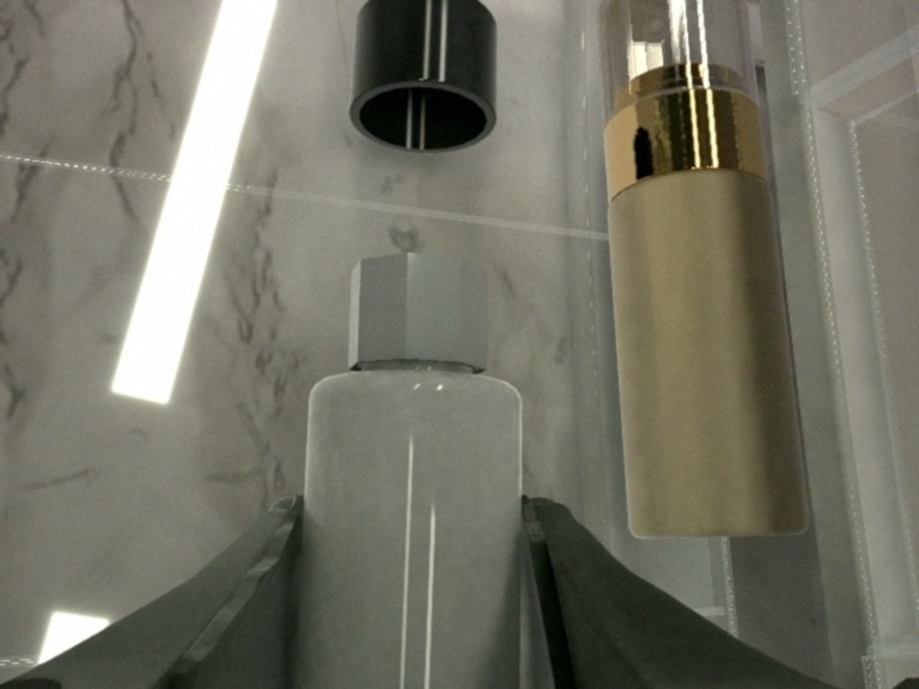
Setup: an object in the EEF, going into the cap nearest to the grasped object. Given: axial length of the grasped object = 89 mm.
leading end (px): [419, 270]
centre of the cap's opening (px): [423, 120]
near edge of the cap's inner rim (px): [424, 86]
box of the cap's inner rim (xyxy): [359, 86, 487, 149]
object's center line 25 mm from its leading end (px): [415, 421]
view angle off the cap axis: 62°
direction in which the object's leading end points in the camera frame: [0.02, -0.98, 0.17]
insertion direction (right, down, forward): [0.02, -0.97, 0.24]
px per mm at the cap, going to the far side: 2.6
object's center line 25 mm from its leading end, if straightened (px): [413, 420]
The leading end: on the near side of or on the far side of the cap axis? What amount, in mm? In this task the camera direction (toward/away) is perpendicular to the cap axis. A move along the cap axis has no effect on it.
12.8 mm to the near side
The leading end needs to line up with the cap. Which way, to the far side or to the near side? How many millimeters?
12.8 mm to the far side
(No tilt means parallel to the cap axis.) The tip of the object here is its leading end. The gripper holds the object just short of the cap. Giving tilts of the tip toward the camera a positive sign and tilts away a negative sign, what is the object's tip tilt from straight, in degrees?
+4°
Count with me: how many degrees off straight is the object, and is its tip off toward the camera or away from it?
4 degrees, toward the camera.
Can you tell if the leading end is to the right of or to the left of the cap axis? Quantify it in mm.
0.3 mm right
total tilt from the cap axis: 4°
